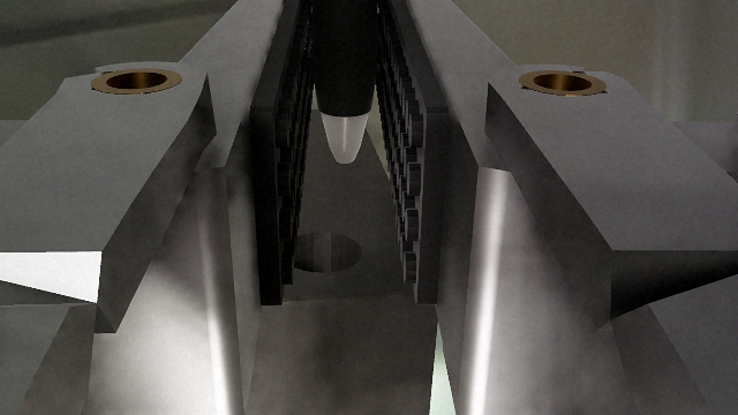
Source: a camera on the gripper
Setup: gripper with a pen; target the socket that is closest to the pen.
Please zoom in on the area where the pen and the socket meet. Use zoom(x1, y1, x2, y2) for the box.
zoom(190, 15, 590, 415)
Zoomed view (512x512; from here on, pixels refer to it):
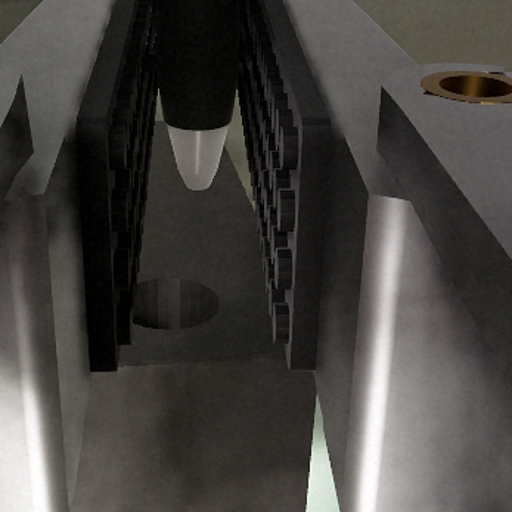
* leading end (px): (197,186)
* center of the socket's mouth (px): (168,302)
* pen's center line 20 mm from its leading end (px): (197,50)
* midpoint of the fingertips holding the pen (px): (197,25)
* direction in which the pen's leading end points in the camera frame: [-0.01, 0.90, 0.43]
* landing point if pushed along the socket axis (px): (195,311)
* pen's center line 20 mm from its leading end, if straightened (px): (200,50)

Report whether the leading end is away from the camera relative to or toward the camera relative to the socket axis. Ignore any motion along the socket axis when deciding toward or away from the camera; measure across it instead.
toward

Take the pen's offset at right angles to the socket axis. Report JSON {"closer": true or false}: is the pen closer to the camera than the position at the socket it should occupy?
{"closer": true}

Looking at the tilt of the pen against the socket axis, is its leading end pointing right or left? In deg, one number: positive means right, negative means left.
1

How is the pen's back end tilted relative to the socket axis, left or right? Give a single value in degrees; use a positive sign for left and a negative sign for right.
1

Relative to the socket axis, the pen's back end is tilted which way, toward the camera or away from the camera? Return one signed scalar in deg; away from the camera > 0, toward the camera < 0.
0
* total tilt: 1 deg
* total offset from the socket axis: 5 mm
